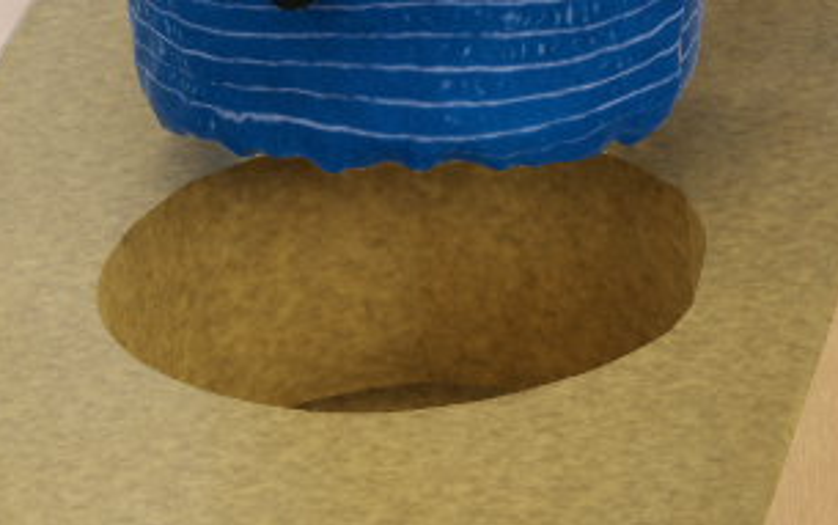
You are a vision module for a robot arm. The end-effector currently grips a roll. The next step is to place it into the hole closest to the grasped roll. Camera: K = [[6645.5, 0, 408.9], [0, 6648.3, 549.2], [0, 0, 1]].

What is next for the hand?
Swing the roll's top 4° towards the camera, pivoting on its lower end. Move the roll 2.8 mm left and 20.9 mm towards the camera. Then slide it straight in.

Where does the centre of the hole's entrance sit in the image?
[406, 264]

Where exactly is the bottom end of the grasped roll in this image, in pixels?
[426, 89]

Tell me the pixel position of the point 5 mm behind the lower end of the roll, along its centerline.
[423, 34]

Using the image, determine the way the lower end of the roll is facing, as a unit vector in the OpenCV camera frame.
[0.04, 0.91, 0.42]

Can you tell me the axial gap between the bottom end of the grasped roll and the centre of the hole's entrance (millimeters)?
6.0

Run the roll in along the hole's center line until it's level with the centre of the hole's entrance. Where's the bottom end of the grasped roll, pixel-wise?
[431, 152]

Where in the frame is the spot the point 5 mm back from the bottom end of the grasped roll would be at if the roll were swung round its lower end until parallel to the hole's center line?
[422, 35]

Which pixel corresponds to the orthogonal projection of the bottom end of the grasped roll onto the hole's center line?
[401, 199]
